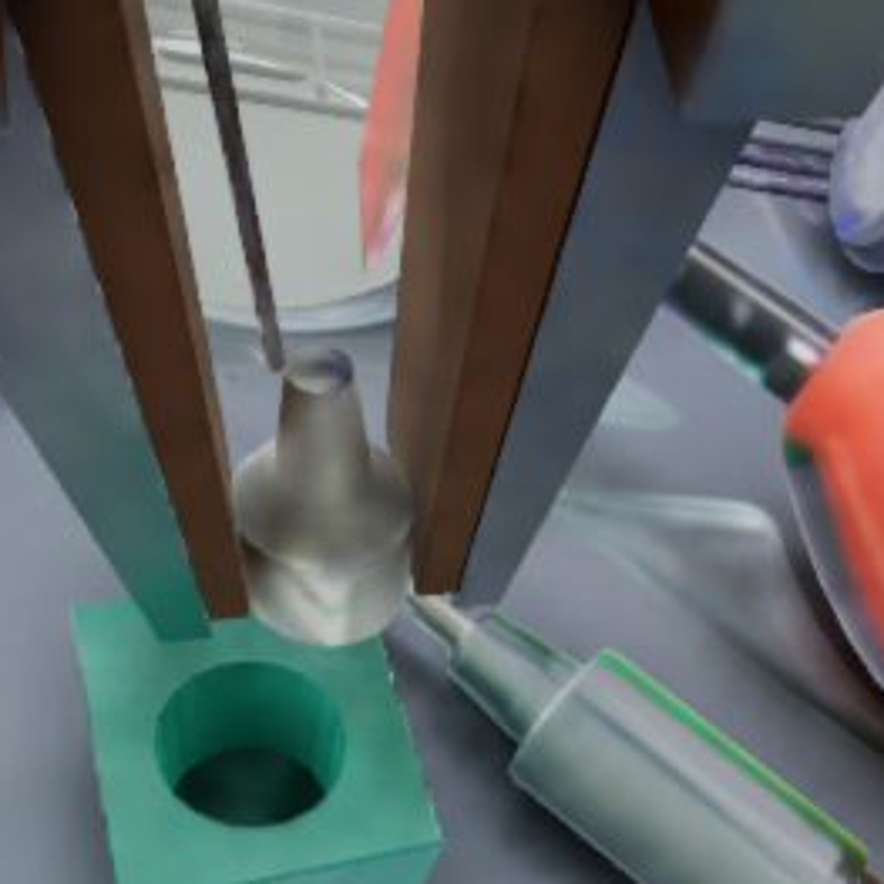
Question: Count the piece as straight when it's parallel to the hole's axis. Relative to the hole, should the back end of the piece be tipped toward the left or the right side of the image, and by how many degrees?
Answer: Toward the right side, 6 degrees
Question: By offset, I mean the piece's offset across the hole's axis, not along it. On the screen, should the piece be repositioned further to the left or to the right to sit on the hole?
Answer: It should be repositioned further to the left.
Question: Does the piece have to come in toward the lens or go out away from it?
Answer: in
